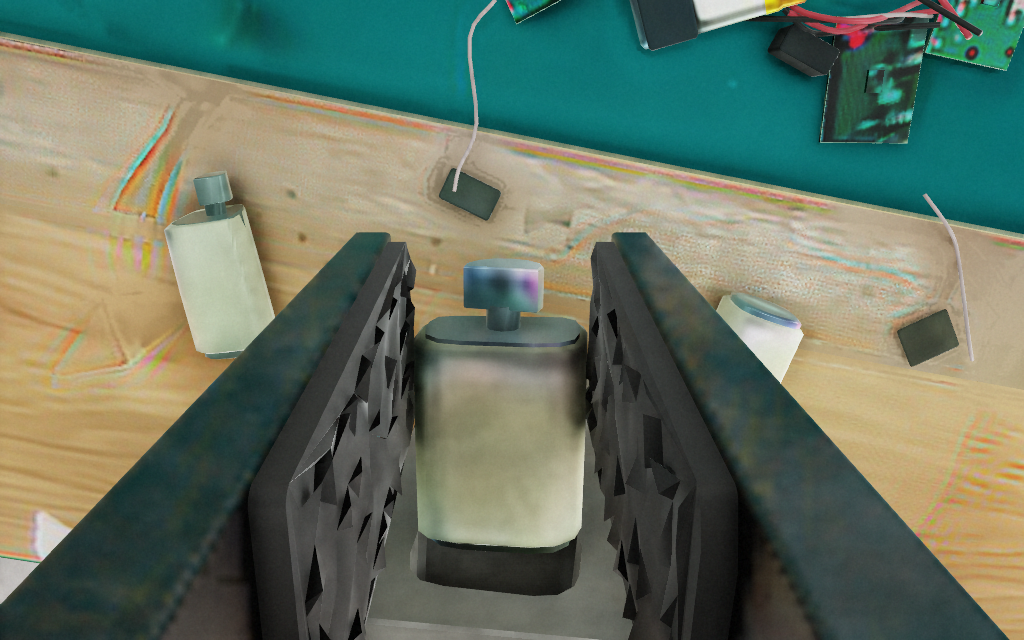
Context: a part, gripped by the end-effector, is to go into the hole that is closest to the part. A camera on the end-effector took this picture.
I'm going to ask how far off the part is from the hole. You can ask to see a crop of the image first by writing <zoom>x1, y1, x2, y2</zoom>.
<zoom>170, 90, 720, 640</zoom>
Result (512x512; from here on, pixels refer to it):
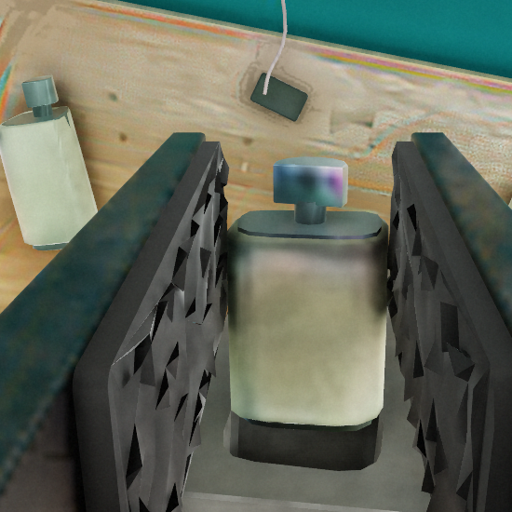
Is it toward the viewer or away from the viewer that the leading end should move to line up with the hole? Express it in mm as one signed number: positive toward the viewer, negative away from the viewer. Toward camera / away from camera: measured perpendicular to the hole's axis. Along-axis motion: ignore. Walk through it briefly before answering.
Leading end at (307, 410), hole at (304, 432)
Gap along the axis ≈ 3.5 mm
Pushed straight in, it lands at (306, 432)
Its miss has a component of 0.9 px away from the viewer
Scale that way ≈ 4.57 px/mm
Offset = 0.9 / 4.57 = 0.2 mm
=> +0.2
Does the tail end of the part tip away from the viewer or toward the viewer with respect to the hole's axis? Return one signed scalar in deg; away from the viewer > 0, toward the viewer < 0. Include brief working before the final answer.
If it were straight, the part would be seen about 55° from end-on
It's seen about 60° from end-on
Its tail end leans 60 - 55 = 5° away from the viewer, so its leading end points toward the viewer
=> +5
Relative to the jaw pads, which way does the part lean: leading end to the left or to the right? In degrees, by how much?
Left, 1 degree
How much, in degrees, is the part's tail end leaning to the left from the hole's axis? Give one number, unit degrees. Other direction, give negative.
+3
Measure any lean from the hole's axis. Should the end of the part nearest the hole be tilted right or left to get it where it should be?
left
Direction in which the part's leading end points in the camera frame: [-0.01, 0.97, 0.26]
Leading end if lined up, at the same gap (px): (306, 410)
